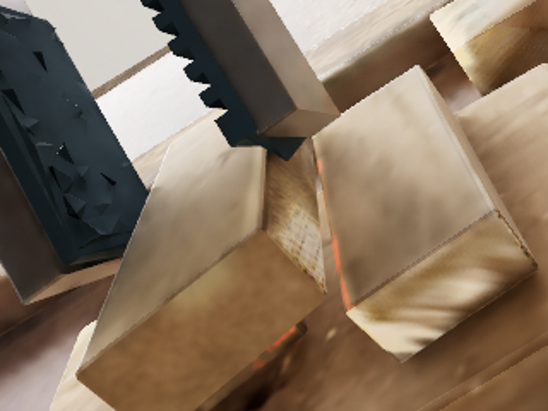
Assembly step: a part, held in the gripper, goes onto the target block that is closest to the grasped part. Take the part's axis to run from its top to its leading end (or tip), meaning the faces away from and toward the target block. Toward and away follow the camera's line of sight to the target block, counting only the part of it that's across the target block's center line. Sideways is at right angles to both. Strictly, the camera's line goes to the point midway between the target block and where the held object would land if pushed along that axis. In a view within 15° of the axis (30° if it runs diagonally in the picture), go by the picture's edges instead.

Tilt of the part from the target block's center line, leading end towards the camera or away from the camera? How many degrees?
towards, 9 deg

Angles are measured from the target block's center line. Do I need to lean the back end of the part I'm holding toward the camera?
Yes.
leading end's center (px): (256, 237)
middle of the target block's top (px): (387, 164)
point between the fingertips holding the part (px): (202, 190)
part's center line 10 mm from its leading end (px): (212, 192)
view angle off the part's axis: 66 deg
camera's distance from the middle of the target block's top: 10.7 cm
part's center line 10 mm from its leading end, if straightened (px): (213, 197)
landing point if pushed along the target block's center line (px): (279, 259)
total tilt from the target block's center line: 9 deg
